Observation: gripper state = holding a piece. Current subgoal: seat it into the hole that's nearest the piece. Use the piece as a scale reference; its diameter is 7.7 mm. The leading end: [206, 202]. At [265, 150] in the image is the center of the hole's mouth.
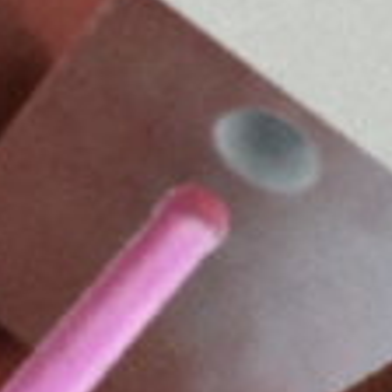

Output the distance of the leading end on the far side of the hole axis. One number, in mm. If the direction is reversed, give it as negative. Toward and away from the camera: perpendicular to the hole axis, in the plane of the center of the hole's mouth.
-3.5
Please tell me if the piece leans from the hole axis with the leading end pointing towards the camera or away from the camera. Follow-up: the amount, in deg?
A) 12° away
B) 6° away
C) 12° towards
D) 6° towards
C
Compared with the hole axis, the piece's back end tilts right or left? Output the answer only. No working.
Left
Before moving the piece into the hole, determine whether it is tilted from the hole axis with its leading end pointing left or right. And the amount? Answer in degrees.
8° right
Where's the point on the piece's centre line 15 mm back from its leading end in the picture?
[125, 297]
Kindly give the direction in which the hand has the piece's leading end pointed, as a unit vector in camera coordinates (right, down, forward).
[0.65, -0.70, 0.31]
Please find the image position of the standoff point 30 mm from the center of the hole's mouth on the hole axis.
[153, 335]
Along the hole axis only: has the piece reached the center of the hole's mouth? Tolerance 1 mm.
No
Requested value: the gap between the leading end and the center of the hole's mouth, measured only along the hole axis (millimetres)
13.4
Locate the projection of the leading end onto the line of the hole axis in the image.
[217, 230]
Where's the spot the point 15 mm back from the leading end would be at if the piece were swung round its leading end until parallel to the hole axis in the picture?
[147, 298]
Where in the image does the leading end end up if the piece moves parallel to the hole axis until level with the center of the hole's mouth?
[255, 123]
